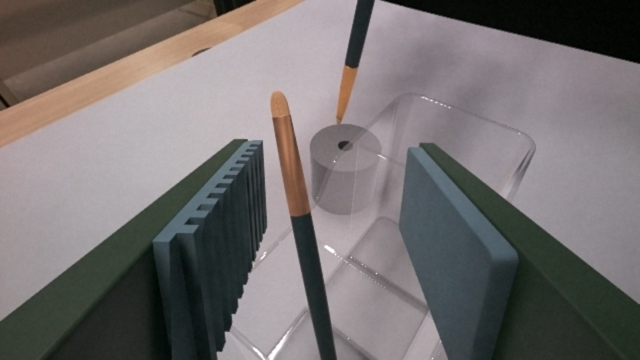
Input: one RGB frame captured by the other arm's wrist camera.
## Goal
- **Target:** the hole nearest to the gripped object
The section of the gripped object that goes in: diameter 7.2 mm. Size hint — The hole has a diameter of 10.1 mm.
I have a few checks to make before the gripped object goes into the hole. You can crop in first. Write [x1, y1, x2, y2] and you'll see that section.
[270, 70, 370, 170]
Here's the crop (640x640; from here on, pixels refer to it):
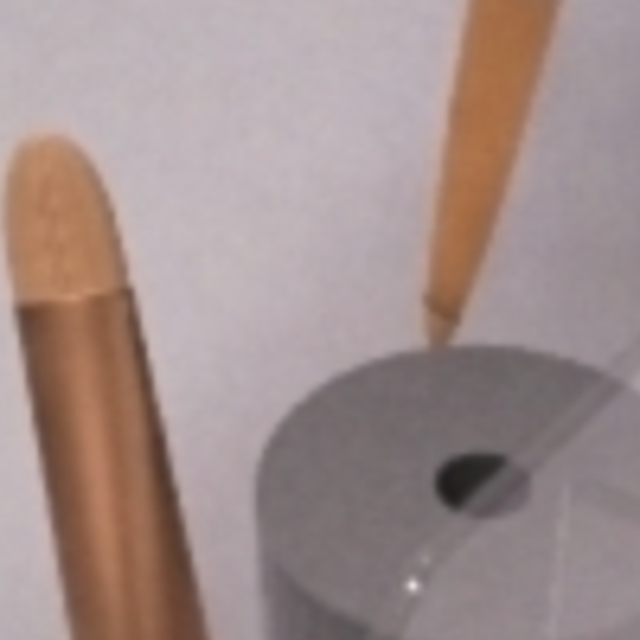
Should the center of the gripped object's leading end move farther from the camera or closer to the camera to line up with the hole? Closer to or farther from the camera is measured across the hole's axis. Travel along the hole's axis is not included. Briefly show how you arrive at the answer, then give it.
Lower end at (433, 354), hole at (483, 484)
Gap along the axis ≈ 17.6 mm
Pushed straight in, it lands at (426, 492)
Its miss has a component of 11.5 px closer to the camera
Scale that way ≈ 6.59 px/mm
Offset = 11.5 / 6.59 = 1.7 mm
So: Farther
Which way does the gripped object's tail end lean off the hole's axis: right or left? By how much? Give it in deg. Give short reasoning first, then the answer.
Lower end at (433, 354)
30 mm back along its center line: (493, 90)
If it were straight, that would be at (449, 72)
The difference has a component of 45.4 px right
At about 11.86 px/mm, that's 45.4 / 11.86 = 3.8 mm
Its tail end leans asin(3.8 / 30) = 7° that way, so its lower end points left
So: Right, 7°
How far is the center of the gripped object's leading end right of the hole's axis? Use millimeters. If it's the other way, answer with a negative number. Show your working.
Lower end at (433, 354), hole at (483, 484)
Gap along the axis ≈ 17.6 mm
Pushed straight in, it lands at (426, 492)
Its miss has a component of 56.5 px left
Scale that way ≈ 9.86 px/mm
Offset = 56.5 / 9.86 = 5.7 mm
So: -5.7
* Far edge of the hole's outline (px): (485, 452)
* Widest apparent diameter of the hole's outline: 99 px
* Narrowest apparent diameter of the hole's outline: 66 px
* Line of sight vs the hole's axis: 48°
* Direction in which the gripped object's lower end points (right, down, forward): [-0.13, 0.61, 0.78]
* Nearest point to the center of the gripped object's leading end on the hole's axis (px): (494, 346)
